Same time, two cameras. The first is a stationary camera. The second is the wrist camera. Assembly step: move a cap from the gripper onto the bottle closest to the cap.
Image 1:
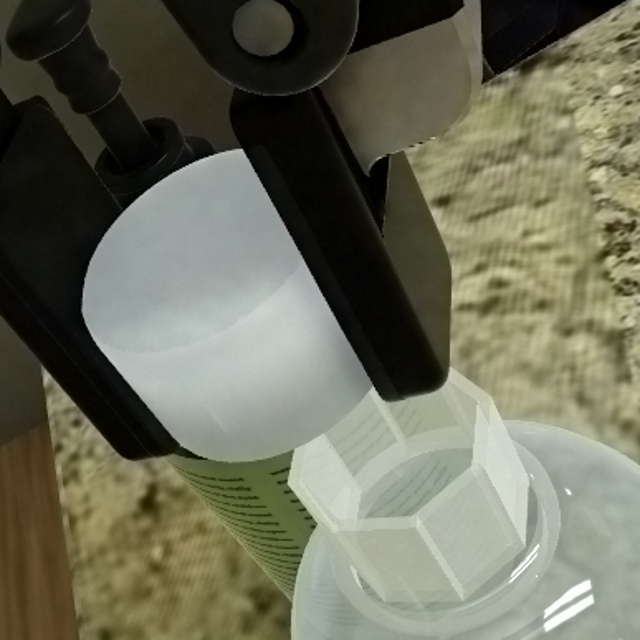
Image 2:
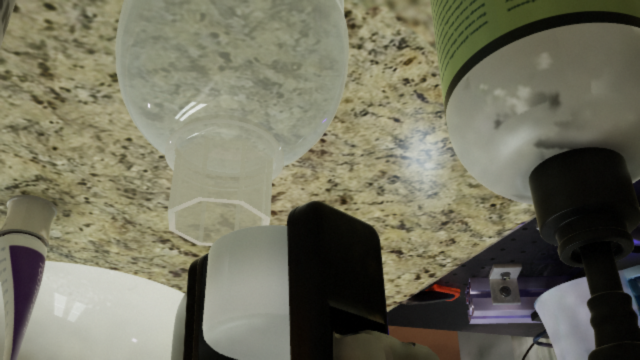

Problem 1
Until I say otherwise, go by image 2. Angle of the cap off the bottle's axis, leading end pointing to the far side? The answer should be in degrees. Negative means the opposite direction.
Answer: 0
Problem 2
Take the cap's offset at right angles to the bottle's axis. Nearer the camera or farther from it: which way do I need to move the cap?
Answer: Farther from it.
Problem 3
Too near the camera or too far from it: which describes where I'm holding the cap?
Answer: Too near the camera.
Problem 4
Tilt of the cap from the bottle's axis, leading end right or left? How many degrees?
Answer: 0°
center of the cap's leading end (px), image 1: (273, 355)
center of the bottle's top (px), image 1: (386, 441)
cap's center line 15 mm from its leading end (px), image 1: (210, 264)
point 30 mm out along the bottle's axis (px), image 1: (270, 249)
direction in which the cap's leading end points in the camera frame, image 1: [0.47, 0.59, 0.66]
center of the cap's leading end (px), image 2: (277, 257)
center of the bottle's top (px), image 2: (218, 224)
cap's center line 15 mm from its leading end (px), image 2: (274, 324)
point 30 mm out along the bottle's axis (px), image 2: (205, 357)
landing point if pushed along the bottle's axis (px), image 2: (278, 222)
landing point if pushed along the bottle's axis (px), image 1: (303, 400)
